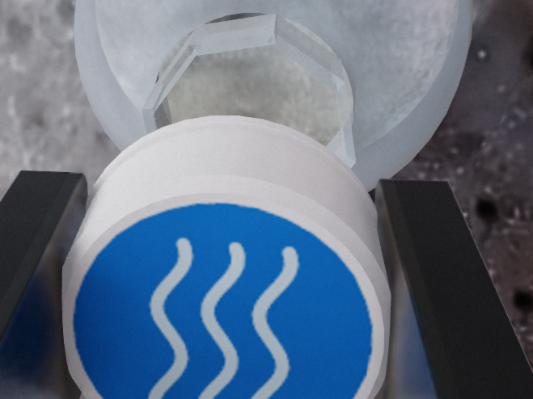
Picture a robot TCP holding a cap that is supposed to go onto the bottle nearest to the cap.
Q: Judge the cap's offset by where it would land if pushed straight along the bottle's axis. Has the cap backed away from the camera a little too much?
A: Yes

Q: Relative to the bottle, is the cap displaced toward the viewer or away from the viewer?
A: Away from the viewer

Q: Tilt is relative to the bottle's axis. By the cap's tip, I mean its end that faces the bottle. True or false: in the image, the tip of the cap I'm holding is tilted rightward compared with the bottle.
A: False

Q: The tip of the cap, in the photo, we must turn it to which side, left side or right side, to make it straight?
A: right

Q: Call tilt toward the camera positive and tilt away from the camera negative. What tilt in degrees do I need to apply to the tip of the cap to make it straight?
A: -2°

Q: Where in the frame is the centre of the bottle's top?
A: (247, 135)

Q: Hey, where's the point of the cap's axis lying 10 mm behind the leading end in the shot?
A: (223, 311)

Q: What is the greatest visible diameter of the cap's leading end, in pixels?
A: 308

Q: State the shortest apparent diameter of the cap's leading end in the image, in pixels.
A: 267

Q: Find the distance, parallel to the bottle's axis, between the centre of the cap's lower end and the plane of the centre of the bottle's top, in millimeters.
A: 18 mm

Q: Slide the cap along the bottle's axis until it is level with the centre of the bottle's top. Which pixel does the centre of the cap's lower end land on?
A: (238, 186)

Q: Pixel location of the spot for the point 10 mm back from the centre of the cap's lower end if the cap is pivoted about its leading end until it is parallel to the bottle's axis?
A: (220, 308)
